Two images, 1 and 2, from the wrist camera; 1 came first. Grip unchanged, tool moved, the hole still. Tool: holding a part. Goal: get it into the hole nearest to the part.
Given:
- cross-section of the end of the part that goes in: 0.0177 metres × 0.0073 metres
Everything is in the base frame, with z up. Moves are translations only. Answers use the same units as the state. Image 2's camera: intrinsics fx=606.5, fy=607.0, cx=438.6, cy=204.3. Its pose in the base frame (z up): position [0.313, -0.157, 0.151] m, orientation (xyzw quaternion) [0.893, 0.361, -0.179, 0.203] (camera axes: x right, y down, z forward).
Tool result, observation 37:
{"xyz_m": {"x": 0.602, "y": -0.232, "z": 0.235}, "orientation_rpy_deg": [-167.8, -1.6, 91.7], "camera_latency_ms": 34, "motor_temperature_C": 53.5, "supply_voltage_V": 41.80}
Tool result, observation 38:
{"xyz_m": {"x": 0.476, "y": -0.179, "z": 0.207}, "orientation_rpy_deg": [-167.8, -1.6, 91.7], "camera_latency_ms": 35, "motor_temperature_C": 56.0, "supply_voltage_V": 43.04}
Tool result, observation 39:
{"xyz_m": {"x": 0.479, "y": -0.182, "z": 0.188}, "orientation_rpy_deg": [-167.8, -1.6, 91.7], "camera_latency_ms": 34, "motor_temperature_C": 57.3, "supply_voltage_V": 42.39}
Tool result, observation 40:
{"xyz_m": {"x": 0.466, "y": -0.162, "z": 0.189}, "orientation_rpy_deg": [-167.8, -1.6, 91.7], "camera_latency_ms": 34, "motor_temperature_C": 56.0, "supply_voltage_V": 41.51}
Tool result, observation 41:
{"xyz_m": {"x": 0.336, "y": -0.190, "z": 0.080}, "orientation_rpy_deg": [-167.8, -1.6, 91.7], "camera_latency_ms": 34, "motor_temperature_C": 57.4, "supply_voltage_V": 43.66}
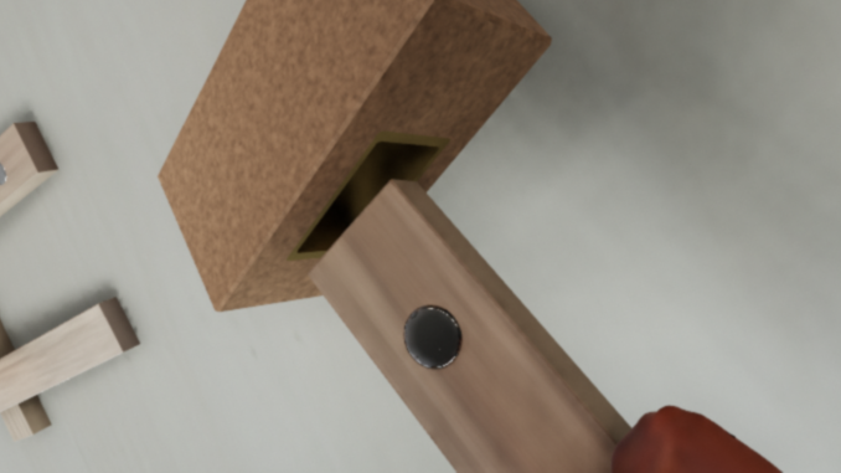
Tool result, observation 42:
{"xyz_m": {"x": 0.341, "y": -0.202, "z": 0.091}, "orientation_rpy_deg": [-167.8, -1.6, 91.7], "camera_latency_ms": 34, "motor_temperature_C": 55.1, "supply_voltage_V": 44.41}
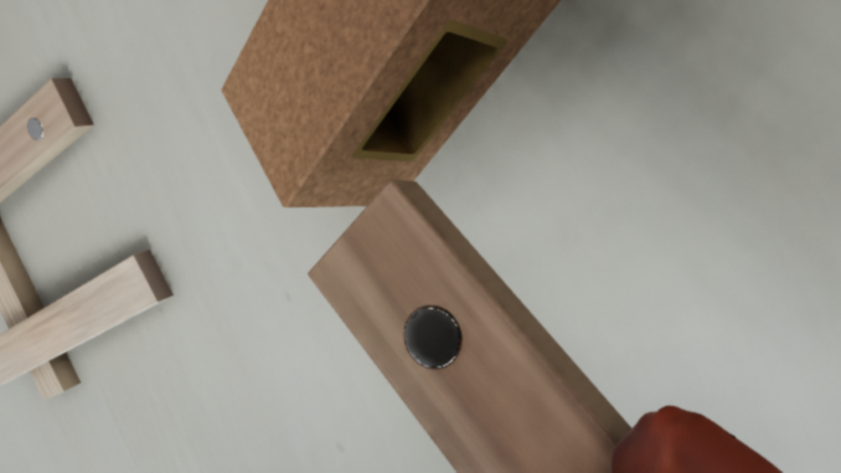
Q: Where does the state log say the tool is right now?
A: {"x": 0.341, "y": -0.202, "z": 0.091}
